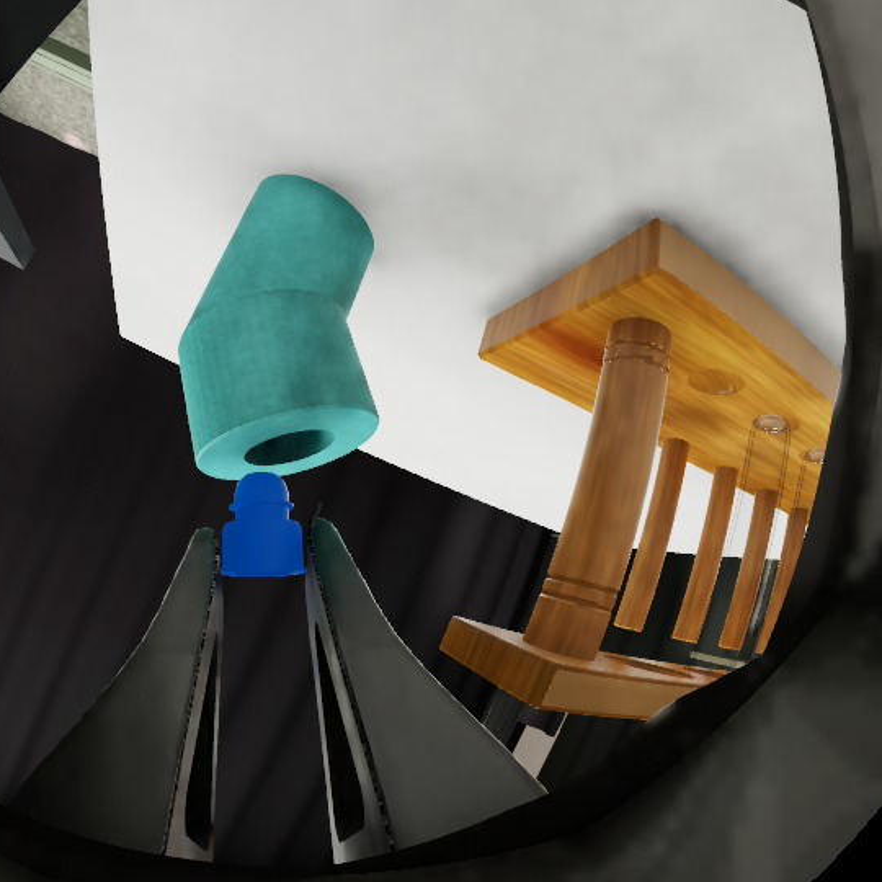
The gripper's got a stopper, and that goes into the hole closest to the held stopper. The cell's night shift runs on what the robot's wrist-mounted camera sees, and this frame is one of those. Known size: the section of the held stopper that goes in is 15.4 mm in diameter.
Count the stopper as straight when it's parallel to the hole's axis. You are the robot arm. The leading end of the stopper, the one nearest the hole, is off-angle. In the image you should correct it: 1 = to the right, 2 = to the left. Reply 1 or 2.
2

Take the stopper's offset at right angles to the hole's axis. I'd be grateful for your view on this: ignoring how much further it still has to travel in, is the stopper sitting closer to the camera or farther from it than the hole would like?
closer

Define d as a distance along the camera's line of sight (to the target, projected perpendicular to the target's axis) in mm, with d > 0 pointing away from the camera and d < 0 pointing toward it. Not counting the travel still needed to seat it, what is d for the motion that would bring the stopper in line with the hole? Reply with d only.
3.1

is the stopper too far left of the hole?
yes
